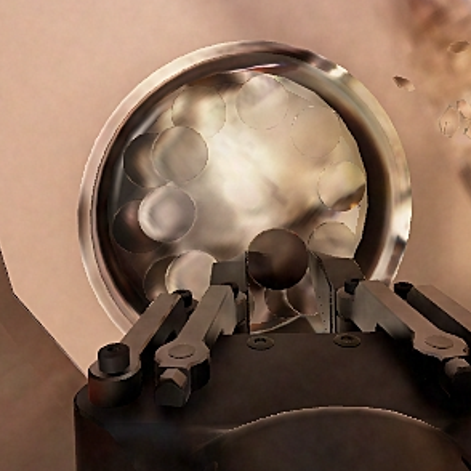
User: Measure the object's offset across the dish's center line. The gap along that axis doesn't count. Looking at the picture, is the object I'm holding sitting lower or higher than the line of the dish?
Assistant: lower
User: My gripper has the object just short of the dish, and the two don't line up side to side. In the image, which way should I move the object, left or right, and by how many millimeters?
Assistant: Left, 2.3 mm
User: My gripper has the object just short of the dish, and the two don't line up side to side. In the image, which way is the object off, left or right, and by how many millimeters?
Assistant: Right, 2.3 mm
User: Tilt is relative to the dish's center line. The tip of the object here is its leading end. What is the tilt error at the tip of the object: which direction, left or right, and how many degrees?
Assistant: Right, 12°
